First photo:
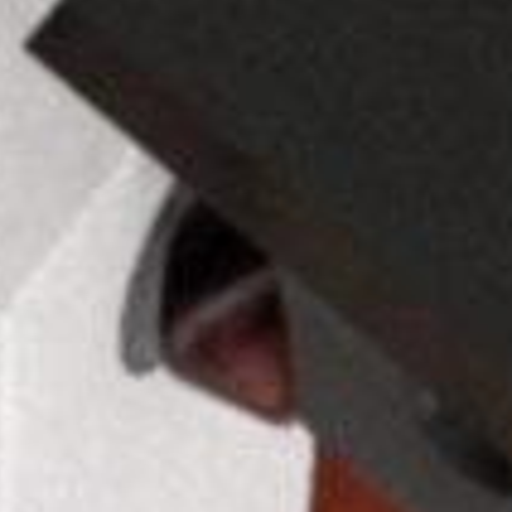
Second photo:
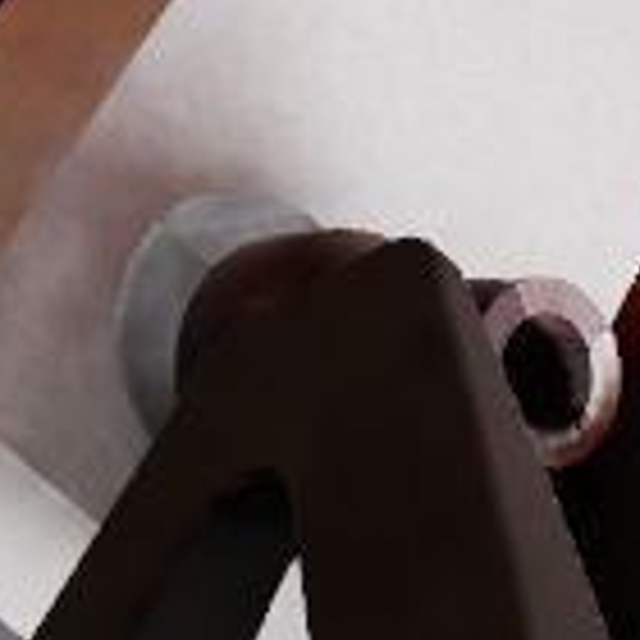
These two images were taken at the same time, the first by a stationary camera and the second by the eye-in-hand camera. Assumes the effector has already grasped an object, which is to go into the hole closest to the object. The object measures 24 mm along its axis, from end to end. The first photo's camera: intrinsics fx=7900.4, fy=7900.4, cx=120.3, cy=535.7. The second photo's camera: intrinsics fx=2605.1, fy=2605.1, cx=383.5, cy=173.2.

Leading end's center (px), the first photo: (217, 244)
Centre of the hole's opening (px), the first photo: (202, 228)
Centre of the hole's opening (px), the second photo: (252, 346)
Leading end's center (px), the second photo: (275, 372)
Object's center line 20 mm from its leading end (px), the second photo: (499, 379)
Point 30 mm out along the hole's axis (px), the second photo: (592, 310)
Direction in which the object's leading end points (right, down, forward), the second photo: [-0.62, 0.04, 0.79]
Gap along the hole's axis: 1.7 mm
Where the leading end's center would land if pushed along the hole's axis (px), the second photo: (259, 374)
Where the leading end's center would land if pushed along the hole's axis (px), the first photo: (191, 232)
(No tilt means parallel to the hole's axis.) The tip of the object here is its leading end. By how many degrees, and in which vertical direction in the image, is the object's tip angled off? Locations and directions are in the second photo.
4° up
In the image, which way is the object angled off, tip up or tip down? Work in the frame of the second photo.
Tip up
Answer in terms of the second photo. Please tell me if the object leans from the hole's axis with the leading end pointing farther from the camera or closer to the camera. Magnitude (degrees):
Closer, 1°
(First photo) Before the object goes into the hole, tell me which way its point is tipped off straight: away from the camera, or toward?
Away
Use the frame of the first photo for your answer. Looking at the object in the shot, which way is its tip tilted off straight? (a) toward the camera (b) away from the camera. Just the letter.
b
